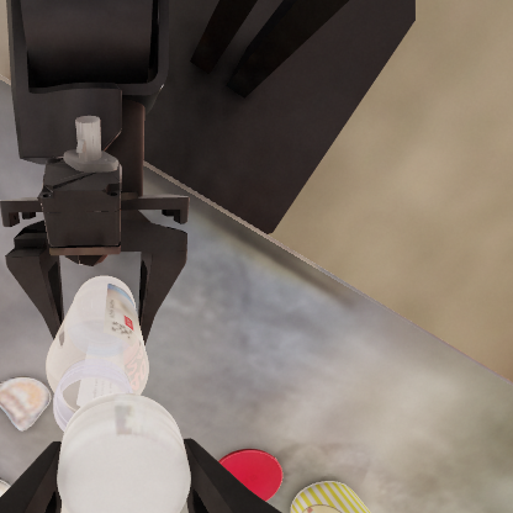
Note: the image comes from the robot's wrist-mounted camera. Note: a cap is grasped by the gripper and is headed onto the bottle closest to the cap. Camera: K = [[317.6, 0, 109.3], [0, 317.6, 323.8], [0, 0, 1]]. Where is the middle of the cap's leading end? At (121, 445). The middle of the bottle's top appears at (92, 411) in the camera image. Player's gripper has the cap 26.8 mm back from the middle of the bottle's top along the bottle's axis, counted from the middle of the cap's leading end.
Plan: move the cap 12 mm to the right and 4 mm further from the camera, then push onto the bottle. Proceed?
No. That move goes the wrong way. Swing the cap's tail end 5° further from the camera, pivoting on its leading end. Shift the cap 12 mm to the left and 4 mm further from the camera. Then guide it straight on.
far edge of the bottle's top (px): (92, 444)
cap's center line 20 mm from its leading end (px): (123, 486)
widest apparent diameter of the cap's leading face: 118 px
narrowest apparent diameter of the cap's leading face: 105 px
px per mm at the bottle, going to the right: 2.3
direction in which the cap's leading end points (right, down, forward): [0.01, -0.22, 0.98]
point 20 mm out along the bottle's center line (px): (89, 441)
